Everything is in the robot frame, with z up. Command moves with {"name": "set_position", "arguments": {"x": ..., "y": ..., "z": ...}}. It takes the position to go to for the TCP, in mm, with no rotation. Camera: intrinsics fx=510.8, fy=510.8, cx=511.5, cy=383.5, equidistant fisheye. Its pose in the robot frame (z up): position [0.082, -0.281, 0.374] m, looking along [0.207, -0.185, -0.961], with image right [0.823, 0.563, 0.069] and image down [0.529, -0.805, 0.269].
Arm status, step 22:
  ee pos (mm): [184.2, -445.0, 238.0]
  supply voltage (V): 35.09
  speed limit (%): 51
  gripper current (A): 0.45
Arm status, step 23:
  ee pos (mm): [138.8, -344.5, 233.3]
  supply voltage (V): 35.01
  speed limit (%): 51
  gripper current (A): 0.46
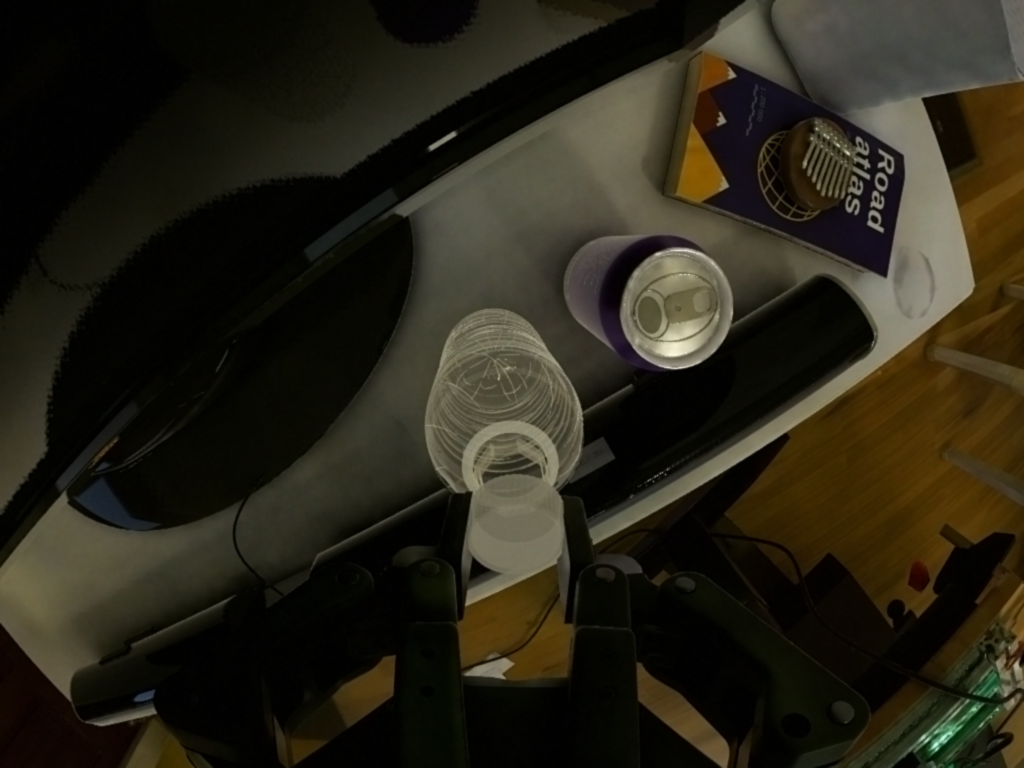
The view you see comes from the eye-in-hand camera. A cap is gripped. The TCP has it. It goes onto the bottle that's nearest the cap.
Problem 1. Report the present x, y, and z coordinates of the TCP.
[138.8, -344.5, 233.3]
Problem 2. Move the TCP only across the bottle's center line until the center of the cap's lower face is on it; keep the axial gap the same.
{"name": "set_position", "arguments": {"x": 134.2, "y": -339.2, "z": 233.3}}
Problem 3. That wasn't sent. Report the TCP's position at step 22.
[184.2, -445.0, 238.0]
